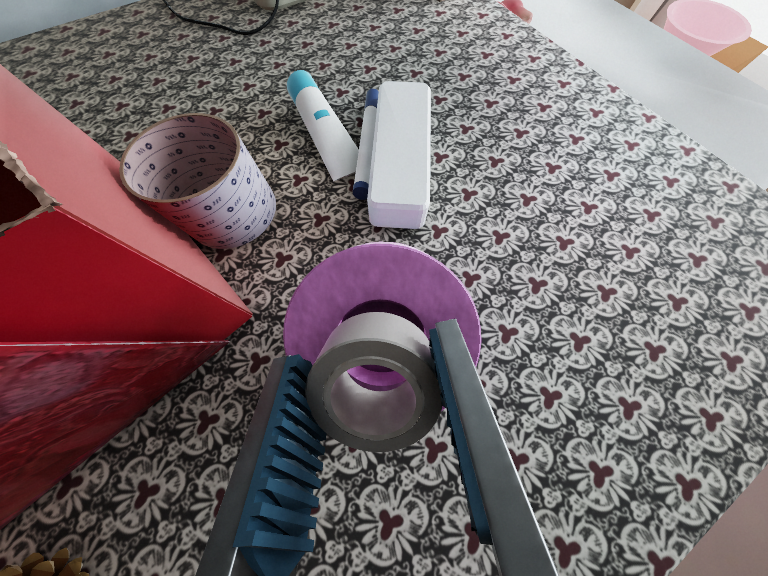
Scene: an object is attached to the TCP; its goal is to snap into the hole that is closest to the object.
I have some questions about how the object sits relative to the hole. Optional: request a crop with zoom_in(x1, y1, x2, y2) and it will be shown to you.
zoom_in(260, 290, 470, 500)
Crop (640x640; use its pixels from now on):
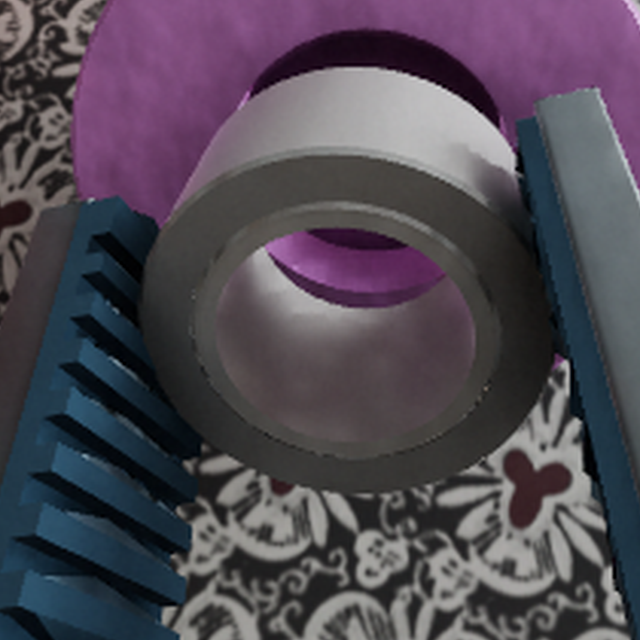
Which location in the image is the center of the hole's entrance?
(368, 165)
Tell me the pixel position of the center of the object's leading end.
(360, 222)
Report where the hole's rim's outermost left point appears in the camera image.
(228, 149)
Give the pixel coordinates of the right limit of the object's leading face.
(530, 244)
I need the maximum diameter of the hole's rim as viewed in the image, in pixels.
283 px
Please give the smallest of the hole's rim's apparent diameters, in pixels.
261 px
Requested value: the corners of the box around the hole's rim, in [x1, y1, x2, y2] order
[228, 29, 509, 291]
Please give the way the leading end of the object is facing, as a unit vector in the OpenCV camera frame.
[0.06, -0.30, 0.95]
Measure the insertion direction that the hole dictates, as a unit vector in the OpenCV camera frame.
[0.04, -0.21, 0.98]
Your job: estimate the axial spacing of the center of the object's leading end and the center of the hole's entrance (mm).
19.4 mm
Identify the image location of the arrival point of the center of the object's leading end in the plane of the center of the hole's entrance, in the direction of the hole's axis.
(368, 153)
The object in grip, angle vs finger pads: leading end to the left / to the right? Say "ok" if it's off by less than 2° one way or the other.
ok
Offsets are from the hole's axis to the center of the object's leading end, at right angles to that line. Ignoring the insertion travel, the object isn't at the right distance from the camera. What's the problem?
It's too close to the camera.
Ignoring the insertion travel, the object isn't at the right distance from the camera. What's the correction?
Move it farther from the camera.
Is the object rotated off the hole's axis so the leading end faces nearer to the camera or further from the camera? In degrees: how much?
Nearer, 5°
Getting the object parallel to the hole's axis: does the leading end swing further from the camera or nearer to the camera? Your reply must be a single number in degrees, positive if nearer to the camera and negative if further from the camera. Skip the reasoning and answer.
-5
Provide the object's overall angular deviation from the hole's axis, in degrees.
6°
